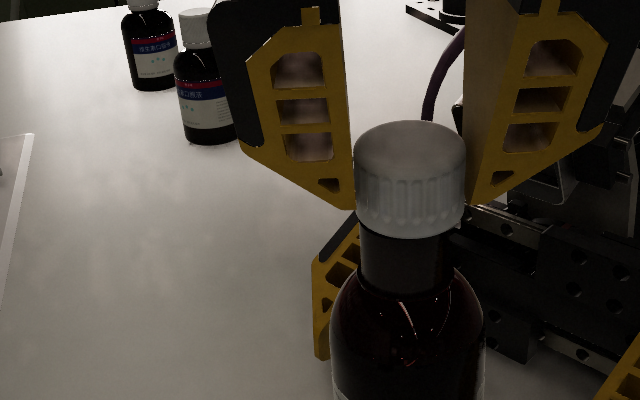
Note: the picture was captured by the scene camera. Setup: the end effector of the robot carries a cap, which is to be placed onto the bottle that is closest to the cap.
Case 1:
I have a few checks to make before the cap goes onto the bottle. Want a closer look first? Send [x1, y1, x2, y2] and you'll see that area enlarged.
[340, 110, 530, 300]
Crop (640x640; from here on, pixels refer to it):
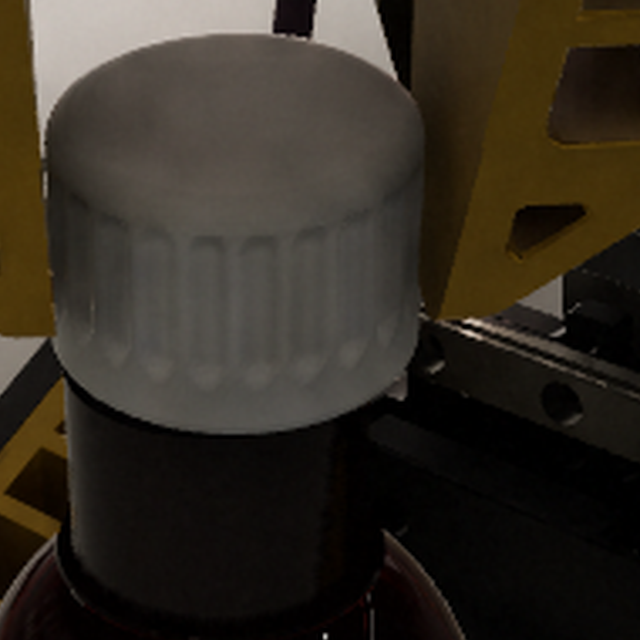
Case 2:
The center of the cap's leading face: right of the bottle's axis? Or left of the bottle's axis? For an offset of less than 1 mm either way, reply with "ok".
right
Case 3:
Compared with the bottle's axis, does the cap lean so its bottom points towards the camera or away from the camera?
away
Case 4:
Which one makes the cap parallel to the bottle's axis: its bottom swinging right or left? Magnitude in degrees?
right, 1°
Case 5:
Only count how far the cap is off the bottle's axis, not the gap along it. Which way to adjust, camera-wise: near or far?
Far.
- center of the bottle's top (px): (214, 357)
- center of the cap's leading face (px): (233, 325)
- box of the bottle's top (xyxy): [61, 284, 370, 439]
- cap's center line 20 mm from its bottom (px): (232, 112)
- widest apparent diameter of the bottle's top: 308 px
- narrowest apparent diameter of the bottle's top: 154 px
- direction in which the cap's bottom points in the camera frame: [0.07, 0.83, 0.56]
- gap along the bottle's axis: 4.8 mm
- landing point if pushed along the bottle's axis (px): (234, 375)
